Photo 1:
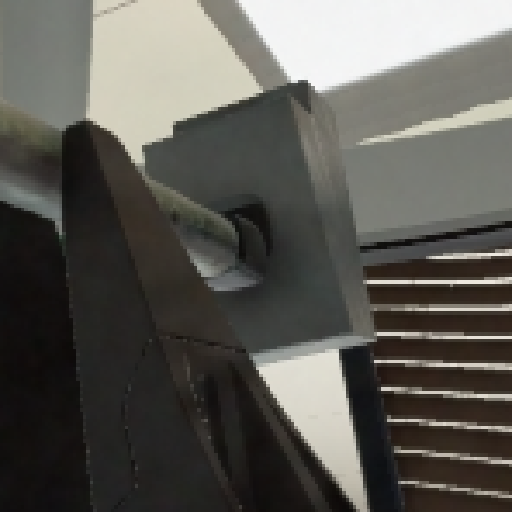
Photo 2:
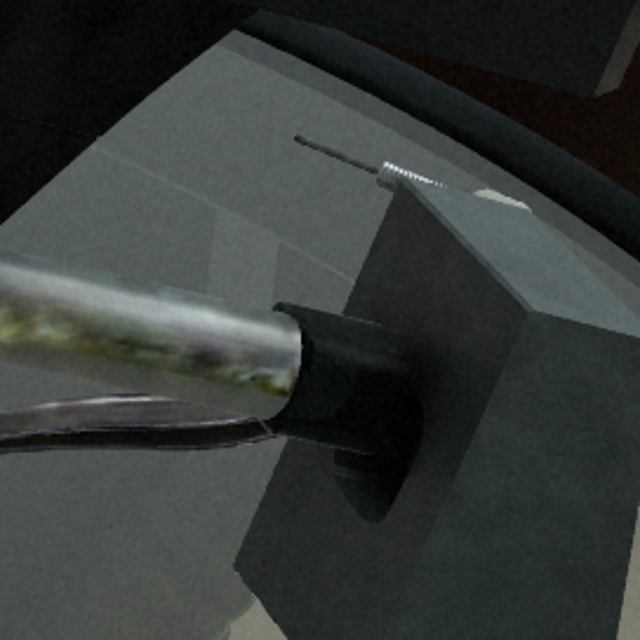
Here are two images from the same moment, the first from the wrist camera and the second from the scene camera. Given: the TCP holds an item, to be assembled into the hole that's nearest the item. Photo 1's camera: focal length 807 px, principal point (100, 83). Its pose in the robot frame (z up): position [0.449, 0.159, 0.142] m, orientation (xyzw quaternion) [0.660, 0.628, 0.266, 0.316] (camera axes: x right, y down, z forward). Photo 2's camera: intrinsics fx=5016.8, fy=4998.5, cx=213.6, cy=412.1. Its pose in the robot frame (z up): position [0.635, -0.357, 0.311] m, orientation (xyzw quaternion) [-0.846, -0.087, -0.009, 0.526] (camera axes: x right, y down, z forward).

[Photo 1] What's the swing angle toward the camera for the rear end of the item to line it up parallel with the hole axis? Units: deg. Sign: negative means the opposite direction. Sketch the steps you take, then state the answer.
If it were straight, the item would be seen about 24° from end-on
It's seen about 24° from end-on
Its rear end leans 24 - 24 = 0°
=> 0
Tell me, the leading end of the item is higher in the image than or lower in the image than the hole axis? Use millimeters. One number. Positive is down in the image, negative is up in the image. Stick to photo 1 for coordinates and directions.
+4.8
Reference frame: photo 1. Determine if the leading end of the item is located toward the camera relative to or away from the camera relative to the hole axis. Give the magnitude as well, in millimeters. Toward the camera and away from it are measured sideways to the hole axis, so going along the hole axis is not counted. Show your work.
Photo 1: leading end at (236, 257), hole at (232, 232)
Photo 2: leading end at (380, 390), hole at (378, 443)
Let g be the gap along the axis, d the offset away from photo 1's camera, and s the offset downward in photo 1
s ≈ 4.8 mm
In photo 1 it looks -2.9 mm out along the axis: 0.42 g + 0.91 d - 0.03 s = -2.9
In photo 2 it looks 1.2 mm out along the axis: 0.87 g - 0.27 d - 0.41 s = 1.2
Solving: g = 2.4 mm, d = -4.1 mm
=> toward, 4.1 mm
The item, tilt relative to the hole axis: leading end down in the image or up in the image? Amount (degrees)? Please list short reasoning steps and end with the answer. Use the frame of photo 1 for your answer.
Leading end at (236, 257)
50 mm back along its center line: (124, 206)
If it were straight, that would be at (124, 212)
The difference has a component of 5.1 px up in the image
At about 5.9 px/mm, that's 5.1 / 5.9 = 0.9 mm
Its rear end leans asin(0.9 / 50) = 1° that way, so its leading end points down in the image
=> down, 1°
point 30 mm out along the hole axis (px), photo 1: (173, 204)
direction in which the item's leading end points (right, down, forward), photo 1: [0.52, 0.34, 0.78]
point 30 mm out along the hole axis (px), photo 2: (158, 390)
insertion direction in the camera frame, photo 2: [0.86, 0.21, 0.47]
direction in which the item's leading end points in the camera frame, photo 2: [0.87, 0.19, 0.46]
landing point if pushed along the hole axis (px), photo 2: (397, 394)
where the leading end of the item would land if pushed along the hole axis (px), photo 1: (240, 259)
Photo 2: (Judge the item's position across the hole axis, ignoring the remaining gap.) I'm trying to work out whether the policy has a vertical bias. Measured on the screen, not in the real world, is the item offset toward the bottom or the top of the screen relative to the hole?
Top
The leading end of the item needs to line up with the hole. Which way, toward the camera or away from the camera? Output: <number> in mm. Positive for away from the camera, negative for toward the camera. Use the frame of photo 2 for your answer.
+1.7
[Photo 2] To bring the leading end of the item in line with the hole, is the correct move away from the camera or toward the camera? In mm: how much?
away, 1.7 mm
